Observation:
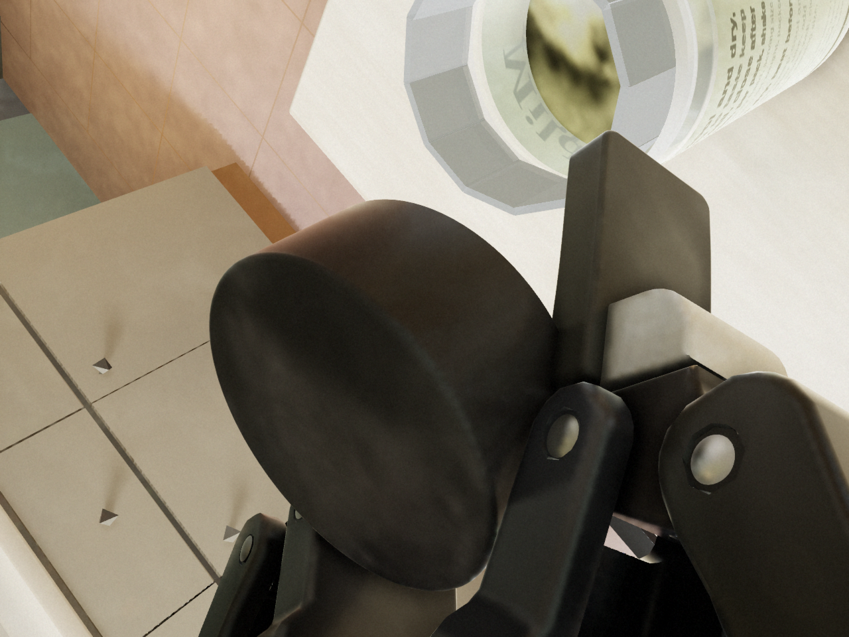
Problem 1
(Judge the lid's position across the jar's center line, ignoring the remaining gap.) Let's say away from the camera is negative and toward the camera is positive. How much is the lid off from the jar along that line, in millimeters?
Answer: -8 mm
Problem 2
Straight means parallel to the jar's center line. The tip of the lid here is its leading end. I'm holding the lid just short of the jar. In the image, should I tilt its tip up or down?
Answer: Down
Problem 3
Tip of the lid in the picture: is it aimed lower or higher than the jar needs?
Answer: higher
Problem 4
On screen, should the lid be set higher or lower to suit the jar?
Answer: higher
